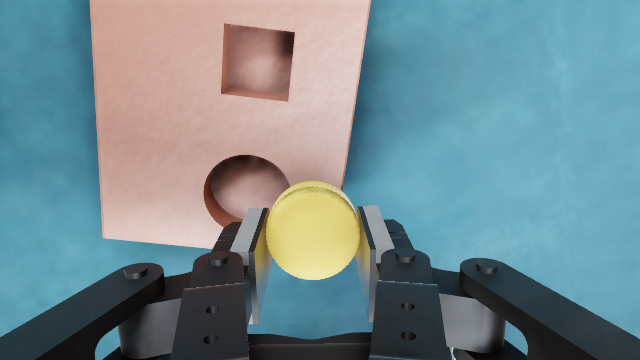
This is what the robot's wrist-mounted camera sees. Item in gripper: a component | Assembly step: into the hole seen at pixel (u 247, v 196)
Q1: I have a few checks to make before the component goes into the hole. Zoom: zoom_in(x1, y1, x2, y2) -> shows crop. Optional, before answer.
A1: zoom_in(170, 50, 480, 360)
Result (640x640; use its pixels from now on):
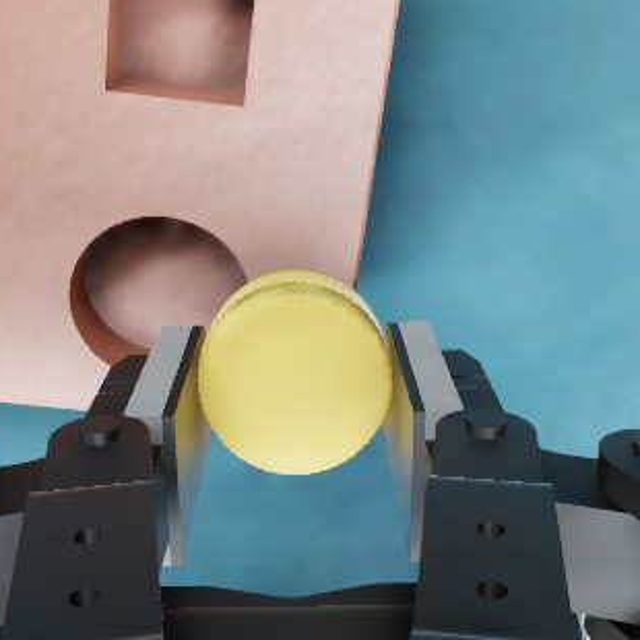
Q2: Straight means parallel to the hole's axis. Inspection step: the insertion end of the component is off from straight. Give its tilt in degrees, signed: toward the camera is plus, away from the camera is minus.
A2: -17°
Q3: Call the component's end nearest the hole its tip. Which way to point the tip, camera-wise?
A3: Toward the camera.
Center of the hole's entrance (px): (160, 302)
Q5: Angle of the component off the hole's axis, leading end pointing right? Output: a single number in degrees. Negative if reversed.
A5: 3
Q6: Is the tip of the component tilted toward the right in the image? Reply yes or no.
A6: yes
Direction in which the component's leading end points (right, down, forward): [-0.01, -0.07, 1.00]
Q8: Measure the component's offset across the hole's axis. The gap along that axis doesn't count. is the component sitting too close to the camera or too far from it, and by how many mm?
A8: too far from the camera, 3.5 mm
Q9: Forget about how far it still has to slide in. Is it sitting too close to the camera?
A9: No
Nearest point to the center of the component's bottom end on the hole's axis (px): (154, 319)
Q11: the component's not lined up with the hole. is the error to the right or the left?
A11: to the right
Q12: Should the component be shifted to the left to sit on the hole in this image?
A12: Yes
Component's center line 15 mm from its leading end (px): (295, 374)
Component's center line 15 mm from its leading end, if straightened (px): (295, 401)
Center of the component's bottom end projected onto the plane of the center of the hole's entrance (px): (295, 340)
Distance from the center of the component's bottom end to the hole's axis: 24.8 mm
